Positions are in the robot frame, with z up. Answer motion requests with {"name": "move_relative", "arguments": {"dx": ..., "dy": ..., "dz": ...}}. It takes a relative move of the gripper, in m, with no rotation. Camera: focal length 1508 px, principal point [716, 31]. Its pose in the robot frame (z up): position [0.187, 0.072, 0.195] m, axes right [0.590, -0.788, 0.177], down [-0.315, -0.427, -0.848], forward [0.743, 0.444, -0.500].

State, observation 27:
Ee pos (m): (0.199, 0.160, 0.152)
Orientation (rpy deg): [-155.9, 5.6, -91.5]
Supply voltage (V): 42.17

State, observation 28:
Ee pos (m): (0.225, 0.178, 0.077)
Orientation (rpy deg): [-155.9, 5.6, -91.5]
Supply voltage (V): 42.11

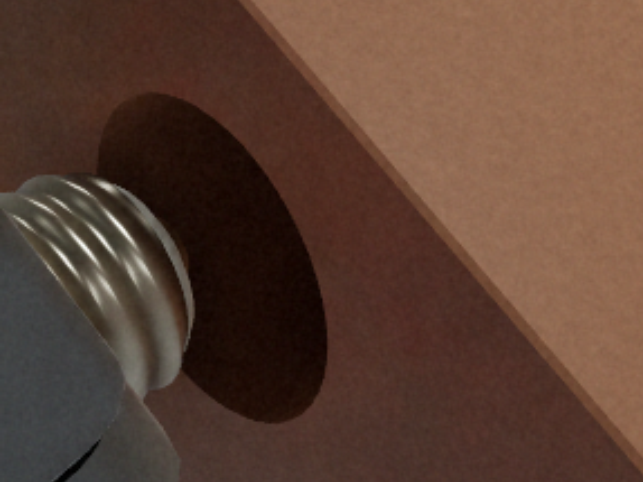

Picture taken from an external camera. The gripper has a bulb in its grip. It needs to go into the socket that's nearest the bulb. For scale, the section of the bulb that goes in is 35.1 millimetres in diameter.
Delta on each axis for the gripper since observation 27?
(0.026, 0.018, -0.075)

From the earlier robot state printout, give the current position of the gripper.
(0.225, 0.178, 0.077)

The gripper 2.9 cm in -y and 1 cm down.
{"name": "move_relative", "arguments": {"dx": 0.000, "dy": -0.029, "dz": -0.010}}
